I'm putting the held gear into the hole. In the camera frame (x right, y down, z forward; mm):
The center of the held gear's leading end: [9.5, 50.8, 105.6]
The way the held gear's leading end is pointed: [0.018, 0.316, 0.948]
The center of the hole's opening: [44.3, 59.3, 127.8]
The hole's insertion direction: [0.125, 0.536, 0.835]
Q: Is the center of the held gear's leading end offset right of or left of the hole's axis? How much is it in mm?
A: Left, 31.6 mm
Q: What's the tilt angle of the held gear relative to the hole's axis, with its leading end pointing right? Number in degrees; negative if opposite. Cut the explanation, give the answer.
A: -6
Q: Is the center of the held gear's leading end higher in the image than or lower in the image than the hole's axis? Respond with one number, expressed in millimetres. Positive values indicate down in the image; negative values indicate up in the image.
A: +4.8
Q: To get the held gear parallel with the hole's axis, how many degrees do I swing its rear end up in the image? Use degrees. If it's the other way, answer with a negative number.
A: +14
